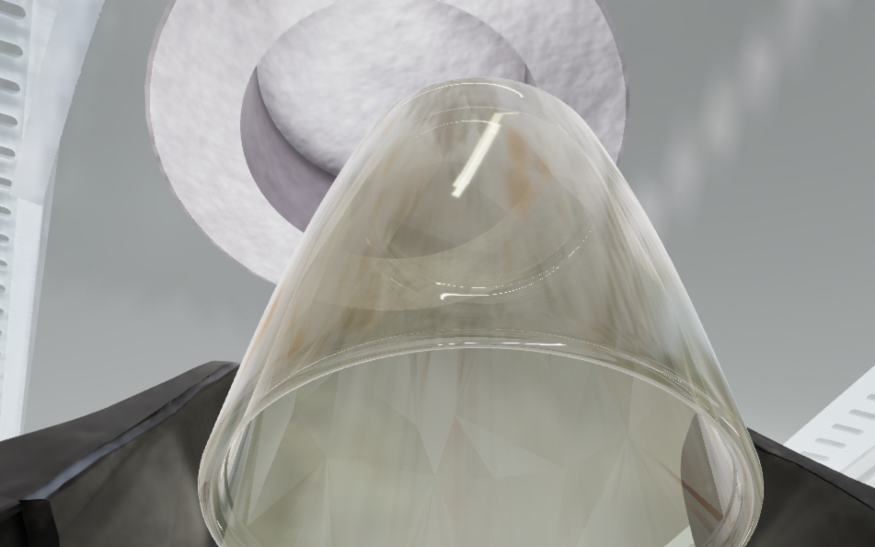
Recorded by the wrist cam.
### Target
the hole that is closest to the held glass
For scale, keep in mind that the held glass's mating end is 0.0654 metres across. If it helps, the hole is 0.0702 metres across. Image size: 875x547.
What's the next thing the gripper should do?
Tilt the held glass's rear end 5° to the right, pivoting on its leading end. Move the held glass 17.5 mm to the left. Then guide it straight in.
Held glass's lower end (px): (479, 194)
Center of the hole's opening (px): (395, 144)
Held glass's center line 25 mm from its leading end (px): (479, 271)
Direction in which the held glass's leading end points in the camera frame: [0.01, -0.67, 0.74]
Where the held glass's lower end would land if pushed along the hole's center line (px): (469, 134)
